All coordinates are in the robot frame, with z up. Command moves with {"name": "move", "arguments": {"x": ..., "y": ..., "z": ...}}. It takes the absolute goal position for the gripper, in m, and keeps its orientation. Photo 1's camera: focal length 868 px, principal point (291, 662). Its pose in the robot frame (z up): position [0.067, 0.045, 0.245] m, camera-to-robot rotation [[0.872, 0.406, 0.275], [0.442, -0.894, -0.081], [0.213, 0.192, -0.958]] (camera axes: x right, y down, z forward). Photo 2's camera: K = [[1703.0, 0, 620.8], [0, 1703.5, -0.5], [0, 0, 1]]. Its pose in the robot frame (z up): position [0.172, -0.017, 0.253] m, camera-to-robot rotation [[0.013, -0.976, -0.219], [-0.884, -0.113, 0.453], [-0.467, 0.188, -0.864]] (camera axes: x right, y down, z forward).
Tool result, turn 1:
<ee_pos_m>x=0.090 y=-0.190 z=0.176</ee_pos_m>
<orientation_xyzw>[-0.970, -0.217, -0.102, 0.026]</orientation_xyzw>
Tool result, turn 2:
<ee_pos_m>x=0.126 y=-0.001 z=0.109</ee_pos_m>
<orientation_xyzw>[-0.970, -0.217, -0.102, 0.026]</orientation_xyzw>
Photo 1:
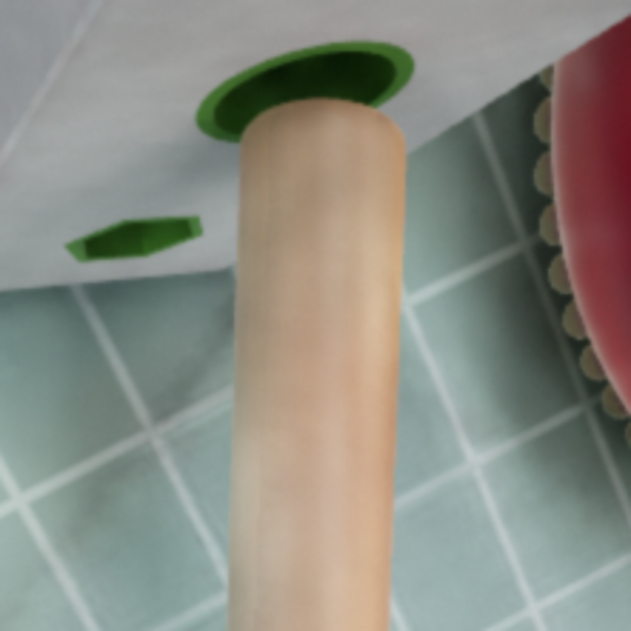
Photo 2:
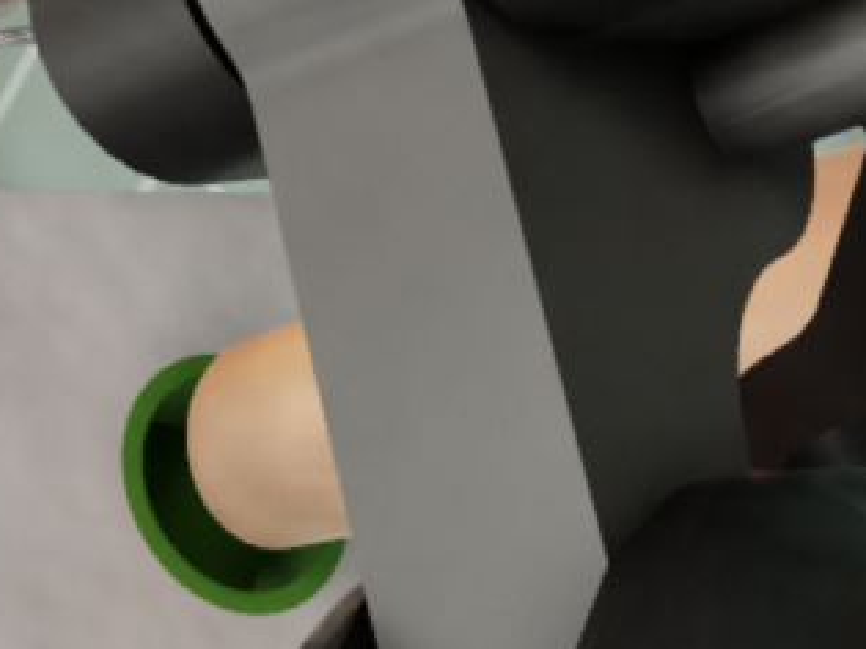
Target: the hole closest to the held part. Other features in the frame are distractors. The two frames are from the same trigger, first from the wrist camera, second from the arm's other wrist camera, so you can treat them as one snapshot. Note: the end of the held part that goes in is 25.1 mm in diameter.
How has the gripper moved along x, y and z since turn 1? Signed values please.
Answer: x=0.036 y=0.189 z=-0.067
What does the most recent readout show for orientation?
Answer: [-0.970, -0.217, -0.102, 0.026]
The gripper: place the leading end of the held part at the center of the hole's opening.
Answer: {"name": "move", "arguments": {"x": 0.122, "y": 0.001, "z": 0.110}}
